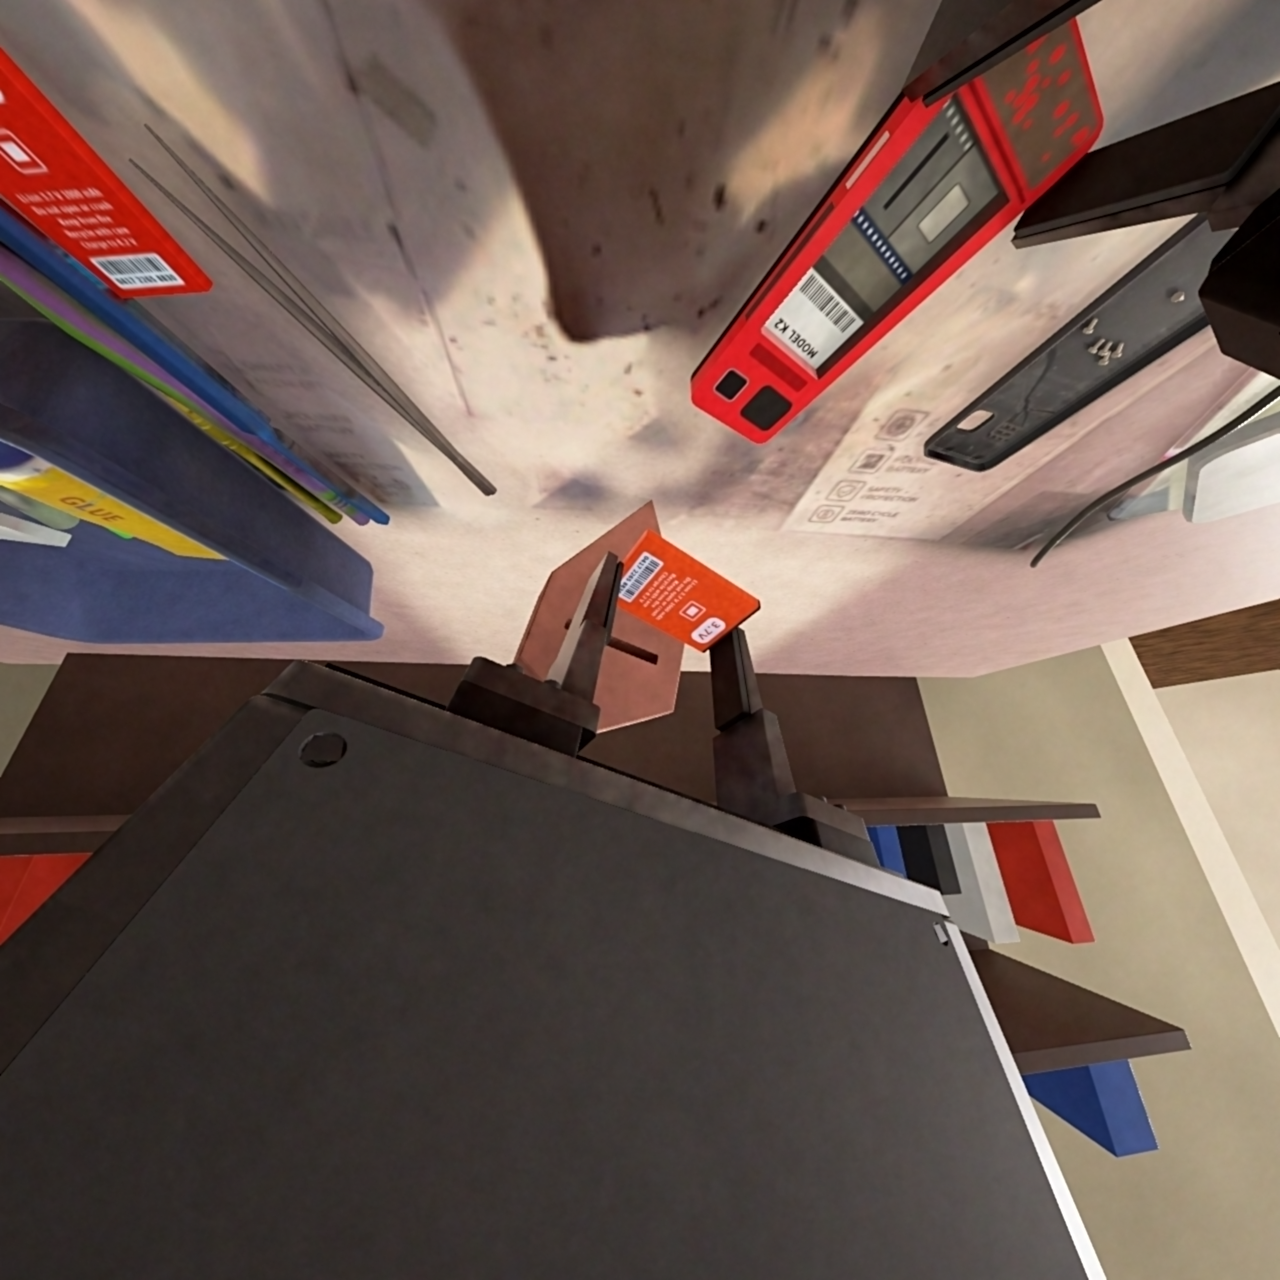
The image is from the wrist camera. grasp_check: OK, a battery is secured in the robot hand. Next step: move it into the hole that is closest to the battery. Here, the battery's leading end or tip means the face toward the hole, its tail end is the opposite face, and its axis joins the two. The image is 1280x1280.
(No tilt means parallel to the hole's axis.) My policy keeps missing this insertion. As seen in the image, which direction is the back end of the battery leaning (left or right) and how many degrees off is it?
Right, 6.7 degrees
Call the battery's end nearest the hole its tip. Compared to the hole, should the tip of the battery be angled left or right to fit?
Right.
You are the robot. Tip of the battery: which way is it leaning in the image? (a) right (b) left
b
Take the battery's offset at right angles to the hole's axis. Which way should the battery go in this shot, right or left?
It should go left.
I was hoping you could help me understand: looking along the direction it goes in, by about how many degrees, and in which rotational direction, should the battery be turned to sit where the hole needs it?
4.0° counterclockwise
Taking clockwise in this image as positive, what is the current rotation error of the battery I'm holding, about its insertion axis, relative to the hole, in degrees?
+4.0°
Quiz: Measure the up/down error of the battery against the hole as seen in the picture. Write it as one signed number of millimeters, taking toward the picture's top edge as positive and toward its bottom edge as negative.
-4.9 mm
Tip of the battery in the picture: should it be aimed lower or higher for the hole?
higher
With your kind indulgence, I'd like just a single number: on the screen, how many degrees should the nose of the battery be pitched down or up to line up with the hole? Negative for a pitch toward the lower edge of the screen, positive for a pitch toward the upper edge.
+15.0°
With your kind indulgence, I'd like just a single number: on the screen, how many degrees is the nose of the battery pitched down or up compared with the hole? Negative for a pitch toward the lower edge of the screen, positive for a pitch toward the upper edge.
-15.0°
